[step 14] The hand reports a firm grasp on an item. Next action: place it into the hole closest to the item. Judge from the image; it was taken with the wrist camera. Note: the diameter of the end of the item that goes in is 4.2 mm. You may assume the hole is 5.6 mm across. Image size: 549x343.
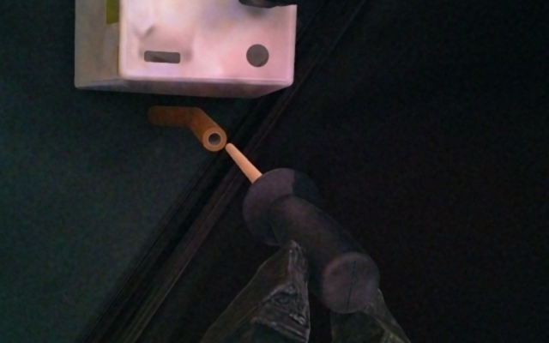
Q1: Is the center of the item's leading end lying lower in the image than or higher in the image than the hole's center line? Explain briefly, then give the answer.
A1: Leading end at (229, 147), hole at (214, 139)
Gap along the axis ≈ 10.5 mm
Pushed straight in, it lands at (224, 141)
Its miss has a component of 3.1 px toward the bottom of the picture
Scale that way ≈ 2.25 px/mm
Offset = 3.1 / 2.25 = 1.4 mm
Answer: lower
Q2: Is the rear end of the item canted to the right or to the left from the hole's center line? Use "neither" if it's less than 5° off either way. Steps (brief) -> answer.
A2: Leading end at (229, 147)
50 mm back along its center line: (258, 180)
If it were straight, that would be at (260, 179)
The difference has a component of 2.2 px to the left
At about 2.83 px/mm, that's 2.2 / 2.83 = 0.8 mm
Its rear end leans asin(0.8 / 50) = 1° that way, so its leading end points to the right
Answer: neither
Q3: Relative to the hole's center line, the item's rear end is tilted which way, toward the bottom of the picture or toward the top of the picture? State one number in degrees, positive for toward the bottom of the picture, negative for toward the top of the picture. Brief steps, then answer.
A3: Leading end at (229, 147)
50 mm back along its center line: (258, 180)
If it were straight, that would be at (260, 179)
The difference has a component of 0.7 px toward the bottom of the picture
At about 2.81 px/mm, that's 0.7 / 2.81 = 0.2 mm
Its rear end leans asin(0.2 / 50) = 0° that way
Answer: 0
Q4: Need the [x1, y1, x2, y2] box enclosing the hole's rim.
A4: [208, 133, 220, 145]
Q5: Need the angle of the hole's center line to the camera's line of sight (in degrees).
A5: 16°
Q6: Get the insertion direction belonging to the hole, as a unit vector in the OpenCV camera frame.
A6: [-0.28, -0.26, 0.92]
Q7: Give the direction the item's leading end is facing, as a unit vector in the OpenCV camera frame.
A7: [-0.27, -0.26, 0.93]
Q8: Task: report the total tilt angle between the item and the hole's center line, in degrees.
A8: 1°
